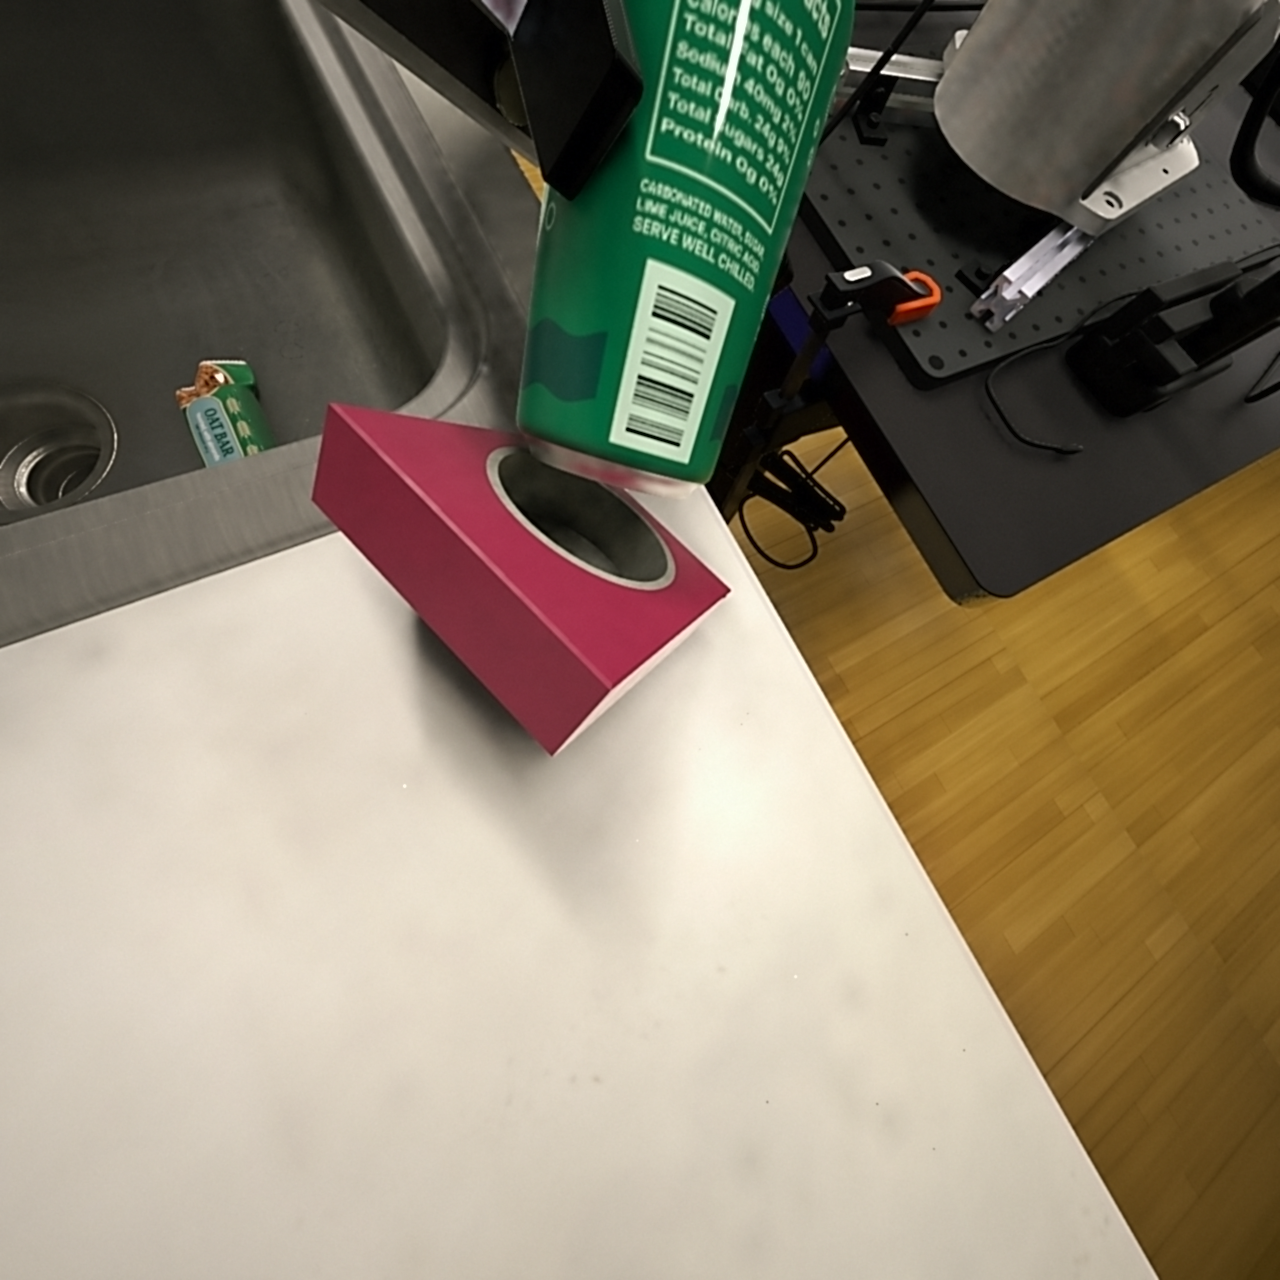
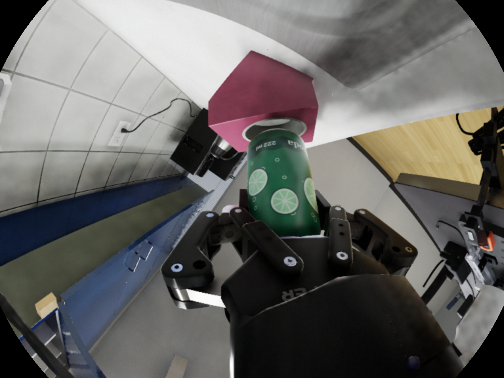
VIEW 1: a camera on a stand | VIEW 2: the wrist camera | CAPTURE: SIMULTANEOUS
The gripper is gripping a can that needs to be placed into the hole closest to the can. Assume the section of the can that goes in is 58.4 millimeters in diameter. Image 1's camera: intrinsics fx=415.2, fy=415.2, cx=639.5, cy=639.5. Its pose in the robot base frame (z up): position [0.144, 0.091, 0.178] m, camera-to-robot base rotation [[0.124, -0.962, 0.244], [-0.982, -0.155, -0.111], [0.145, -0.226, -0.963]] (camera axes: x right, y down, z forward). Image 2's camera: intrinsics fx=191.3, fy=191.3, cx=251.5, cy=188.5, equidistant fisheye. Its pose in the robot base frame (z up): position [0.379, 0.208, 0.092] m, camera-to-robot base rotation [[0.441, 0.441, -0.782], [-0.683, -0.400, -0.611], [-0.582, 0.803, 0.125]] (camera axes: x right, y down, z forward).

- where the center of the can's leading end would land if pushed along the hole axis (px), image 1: (588, 513)
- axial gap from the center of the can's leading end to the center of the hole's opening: 1.41 cm
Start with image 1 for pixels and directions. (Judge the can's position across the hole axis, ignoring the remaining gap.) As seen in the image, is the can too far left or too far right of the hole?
Too far left
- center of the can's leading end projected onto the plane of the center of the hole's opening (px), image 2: (274, 132)
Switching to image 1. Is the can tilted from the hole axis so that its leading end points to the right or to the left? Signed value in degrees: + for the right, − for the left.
20
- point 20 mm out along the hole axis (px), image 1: (624, 461)
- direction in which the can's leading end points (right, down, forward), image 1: [-0.26, 0.87, 0.42]
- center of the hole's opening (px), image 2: (274, 132)
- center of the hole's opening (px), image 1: (591, 514)
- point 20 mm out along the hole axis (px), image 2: (277, 150)
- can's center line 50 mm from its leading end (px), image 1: (656, 272)
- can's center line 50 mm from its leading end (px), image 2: (280, 188)
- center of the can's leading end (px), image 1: (611, 476)
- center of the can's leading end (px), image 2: (275, 145)
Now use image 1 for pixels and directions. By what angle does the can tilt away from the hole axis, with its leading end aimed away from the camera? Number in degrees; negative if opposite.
-11
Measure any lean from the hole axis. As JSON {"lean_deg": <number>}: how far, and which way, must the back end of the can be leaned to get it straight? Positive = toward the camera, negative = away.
{"lean_deg": 11}
